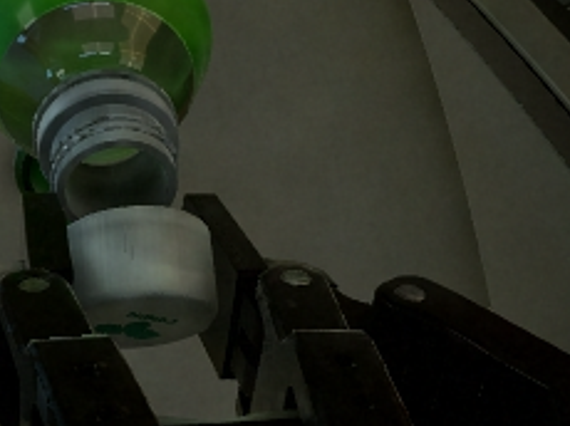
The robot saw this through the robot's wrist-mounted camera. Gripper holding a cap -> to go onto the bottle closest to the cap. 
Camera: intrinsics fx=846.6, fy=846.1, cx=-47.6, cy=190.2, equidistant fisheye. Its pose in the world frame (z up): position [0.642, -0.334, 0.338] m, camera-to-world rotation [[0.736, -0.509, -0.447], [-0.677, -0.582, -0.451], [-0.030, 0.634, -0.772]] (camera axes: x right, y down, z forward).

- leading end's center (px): [131, 239]
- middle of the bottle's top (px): [117, 189]
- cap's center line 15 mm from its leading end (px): [137, 314]
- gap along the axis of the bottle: 15.0 mm
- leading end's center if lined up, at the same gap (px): [126, 240]
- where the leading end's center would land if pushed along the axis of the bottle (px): [122, 189]

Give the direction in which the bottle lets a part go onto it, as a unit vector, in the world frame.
[0.00, 0.00, -1.00]

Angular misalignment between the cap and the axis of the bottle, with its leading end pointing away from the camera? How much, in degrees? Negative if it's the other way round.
-21

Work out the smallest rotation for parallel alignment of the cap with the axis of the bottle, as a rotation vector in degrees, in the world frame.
[-17, 14, 0]
